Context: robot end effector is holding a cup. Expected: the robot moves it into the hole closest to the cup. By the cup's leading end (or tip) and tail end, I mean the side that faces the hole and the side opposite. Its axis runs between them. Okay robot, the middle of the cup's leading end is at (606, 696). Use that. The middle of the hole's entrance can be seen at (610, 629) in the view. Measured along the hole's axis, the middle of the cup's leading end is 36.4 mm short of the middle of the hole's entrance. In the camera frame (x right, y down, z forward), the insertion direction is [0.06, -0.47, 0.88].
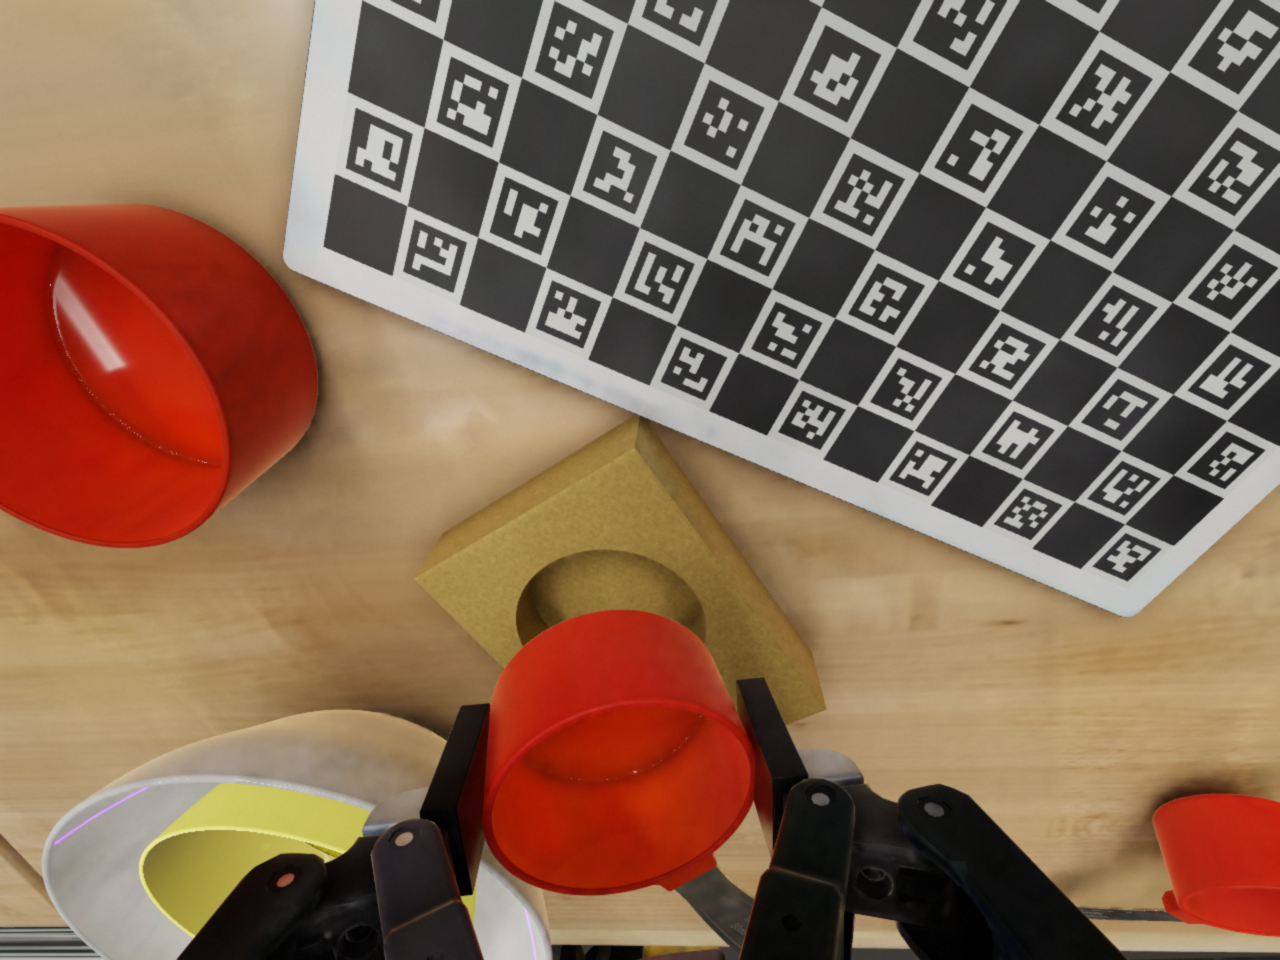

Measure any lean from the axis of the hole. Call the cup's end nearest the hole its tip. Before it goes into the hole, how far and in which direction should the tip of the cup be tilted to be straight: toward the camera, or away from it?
5° toward the camera
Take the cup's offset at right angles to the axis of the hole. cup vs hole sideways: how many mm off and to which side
1.7 mm, right
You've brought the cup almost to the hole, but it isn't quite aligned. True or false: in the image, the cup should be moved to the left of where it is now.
True
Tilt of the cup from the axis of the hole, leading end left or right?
Left
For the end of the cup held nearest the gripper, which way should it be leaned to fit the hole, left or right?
left
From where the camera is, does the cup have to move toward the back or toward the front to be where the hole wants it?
back
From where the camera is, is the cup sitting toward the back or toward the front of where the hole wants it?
front
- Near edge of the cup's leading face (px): (617, 605)
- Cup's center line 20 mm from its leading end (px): (617, 757)
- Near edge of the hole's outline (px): (622, 550)
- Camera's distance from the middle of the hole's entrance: 20.8 cm
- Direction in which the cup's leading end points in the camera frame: [-0.19, -0.42, 0.89]
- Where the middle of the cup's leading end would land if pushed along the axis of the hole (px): (618, 609)
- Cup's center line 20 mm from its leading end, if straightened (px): (597, 761)
